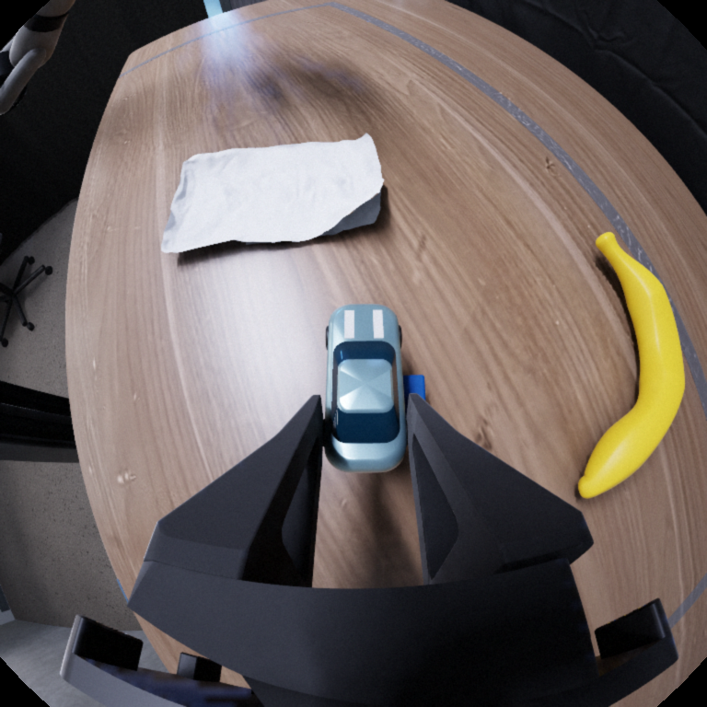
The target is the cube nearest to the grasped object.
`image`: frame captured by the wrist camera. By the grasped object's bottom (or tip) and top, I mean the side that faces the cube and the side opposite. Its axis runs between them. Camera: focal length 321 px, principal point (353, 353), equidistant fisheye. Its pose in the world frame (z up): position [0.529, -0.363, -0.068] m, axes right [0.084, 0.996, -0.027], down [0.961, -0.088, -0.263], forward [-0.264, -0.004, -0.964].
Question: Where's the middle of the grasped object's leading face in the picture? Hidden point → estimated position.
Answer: (364, 387)

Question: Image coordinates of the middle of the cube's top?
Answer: (398, 402)

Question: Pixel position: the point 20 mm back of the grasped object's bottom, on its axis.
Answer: (365, 367)

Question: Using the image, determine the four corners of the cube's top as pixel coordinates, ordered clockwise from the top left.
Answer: (369, 375), (425, 373), (428, 429), (370, 432)

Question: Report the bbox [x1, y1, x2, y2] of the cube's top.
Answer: [369, 373, 428, 432]

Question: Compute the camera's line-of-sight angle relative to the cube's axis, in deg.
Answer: 9 degrees

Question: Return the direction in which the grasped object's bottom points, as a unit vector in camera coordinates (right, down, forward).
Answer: [0.02, 0.47, 0.88]

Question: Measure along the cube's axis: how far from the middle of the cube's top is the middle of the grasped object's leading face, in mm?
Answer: Can't tell exactly from nearly end-on: probably 4 to 20 mm. A look from the side would settle it.

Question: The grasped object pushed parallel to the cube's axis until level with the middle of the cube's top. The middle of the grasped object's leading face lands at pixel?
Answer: (364, 390)

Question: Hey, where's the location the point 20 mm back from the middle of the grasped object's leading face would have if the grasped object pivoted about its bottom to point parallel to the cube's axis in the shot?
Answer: (364, 378)

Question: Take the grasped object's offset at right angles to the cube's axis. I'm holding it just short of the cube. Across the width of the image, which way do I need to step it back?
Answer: To the right.

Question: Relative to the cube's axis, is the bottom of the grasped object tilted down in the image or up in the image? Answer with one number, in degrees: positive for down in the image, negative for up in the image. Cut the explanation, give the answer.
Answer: 13

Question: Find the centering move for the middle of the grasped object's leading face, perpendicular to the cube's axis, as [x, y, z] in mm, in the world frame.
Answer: [6.7, 15.0, 0.0]

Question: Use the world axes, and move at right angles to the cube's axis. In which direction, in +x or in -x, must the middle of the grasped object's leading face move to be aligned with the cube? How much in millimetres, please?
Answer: +x, 6.7 mm

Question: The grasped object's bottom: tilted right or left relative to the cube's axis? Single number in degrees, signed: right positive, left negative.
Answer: -1

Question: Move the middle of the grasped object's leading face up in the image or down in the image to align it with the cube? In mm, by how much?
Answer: Down, 5.4 mm

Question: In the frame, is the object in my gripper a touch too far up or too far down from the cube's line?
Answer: up

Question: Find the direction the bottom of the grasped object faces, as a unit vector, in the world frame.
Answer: [0.22, -0.03, -0.98]

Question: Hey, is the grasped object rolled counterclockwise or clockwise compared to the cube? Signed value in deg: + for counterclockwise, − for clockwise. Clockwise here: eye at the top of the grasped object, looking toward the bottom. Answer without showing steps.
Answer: -1

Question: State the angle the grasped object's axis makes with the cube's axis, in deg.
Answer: 13 degrees
